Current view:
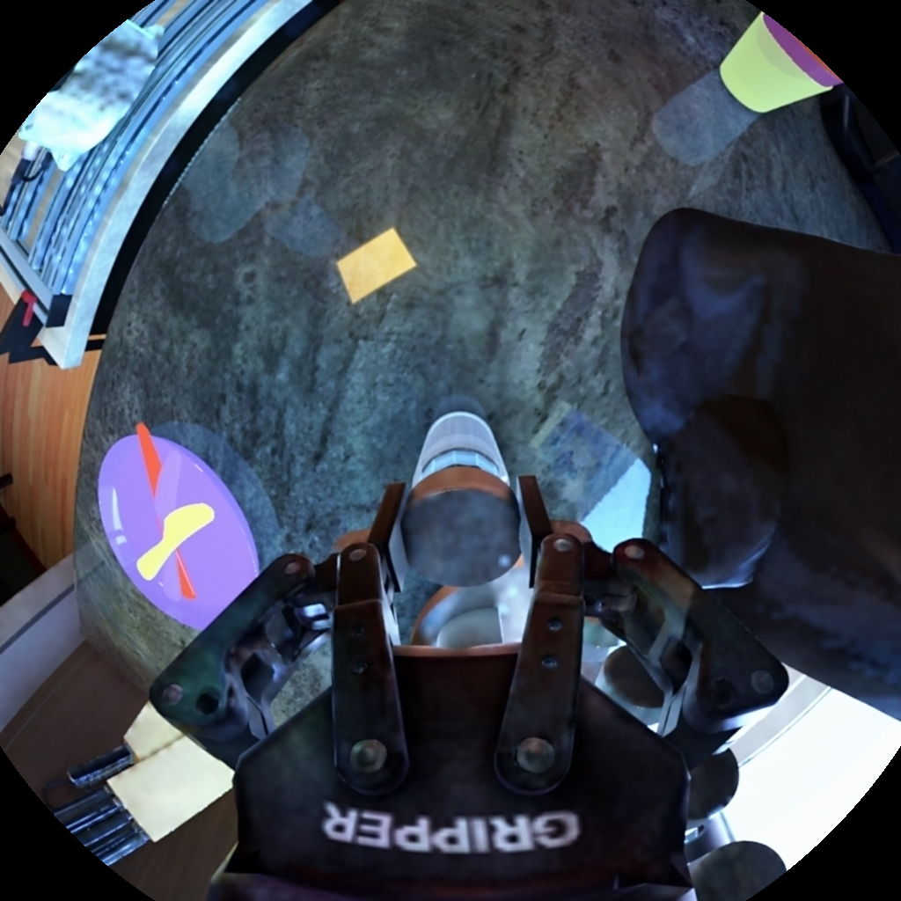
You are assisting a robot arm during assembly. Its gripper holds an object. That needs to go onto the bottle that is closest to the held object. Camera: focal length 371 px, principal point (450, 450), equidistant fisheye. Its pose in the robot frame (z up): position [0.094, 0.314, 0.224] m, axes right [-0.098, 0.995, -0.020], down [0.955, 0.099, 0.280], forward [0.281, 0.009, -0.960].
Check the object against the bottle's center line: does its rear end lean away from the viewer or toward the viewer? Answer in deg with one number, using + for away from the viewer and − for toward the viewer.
8
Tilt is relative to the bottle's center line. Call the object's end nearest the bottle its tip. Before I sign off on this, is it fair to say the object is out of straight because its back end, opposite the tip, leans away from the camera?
Yes
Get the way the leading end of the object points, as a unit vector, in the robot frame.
[-0.14, 0.00, -0.99]
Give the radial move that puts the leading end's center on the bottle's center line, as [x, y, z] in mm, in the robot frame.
[-0.1, -0.2, 0.0]
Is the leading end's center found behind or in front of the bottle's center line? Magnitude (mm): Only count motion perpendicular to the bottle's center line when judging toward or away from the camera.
0 mm
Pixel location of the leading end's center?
(462, 517)
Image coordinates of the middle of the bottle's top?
(461, 503)
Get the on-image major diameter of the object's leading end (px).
116 px
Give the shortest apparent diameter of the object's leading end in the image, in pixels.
95 px
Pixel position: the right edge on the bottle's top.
(507, 502)
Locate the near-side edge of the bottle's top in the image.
(460, 459)
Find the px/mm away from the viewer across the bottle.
2.3
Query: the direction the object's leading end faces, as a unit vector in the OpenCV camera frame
[0.04, -0.41, 0.91]
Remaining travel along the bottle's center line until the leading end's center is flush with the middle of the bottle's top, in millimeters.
12 mm
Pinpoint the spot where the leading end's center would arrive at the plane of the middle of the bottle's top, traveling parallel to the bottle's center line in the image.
(461, 504)
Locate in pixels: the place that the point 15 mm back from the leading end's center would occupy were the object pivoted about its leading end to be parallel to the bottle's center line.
(462, 537)
